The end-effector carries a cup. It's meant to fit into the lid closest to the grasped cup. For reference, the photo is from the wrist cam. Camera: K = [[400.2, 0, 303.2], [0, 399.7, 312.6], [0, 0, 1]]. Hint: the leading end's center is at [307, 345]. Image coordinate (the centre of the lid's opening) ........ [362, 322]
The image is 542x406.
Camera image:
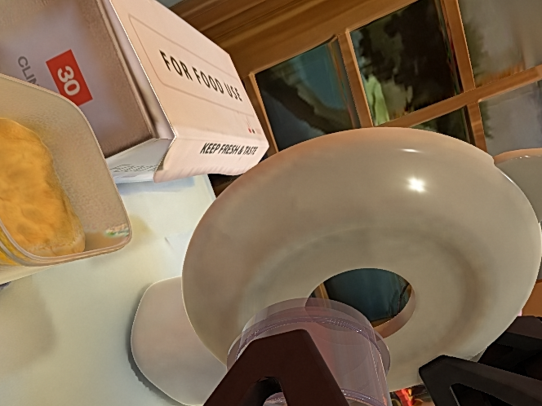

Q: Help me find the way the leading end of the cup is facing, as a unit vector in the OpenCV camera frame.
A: [-0.02, -0.73, 0.68]
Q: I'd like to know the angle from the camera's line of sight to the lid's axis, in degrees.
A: 49.7 deg
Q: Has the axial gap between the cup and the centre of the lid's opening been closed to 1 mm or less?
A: No
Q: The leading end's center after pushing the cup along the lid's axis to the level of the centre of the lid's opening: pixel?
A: [303, 281]
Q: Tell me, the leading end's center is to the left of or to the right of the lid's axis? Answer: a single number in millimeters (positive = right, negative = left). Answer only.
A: -19.2
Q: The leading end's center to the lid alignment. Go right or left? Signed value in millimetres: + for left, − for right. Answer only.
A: -19.2
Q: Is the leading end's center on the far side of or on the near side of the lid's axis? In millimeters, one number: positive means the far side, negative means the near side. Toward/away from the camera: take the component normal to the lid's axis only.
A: -25.6
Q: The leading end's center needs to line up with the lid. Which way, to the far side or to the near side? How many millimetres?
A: Far side, 25.6 mm
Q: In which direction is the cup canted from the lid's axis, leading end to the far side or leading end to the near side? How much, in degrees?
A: Far side, 0.6 deg
